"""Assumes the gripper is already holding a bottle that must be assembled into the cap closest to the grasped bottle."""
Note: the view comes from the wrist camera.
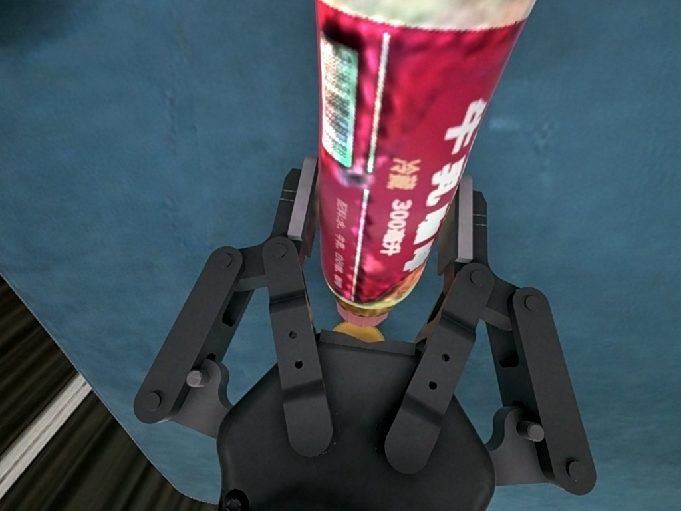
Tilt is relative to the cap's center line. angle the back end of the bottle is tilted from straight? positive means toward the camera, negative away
+15°
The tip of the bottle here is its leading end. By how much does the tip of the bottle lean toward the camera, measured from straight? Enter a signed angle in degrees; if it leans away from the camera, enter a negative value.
-15°
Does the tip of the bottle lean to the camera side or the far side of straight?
It leans to the far side, by 15°.
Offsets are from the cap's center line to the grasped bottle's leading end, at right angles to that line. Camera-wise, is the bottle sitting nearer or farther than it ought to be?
nearer
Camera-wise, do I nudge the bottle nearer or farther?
farther
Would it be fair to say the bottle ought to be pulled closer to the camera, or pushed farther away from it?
pushed
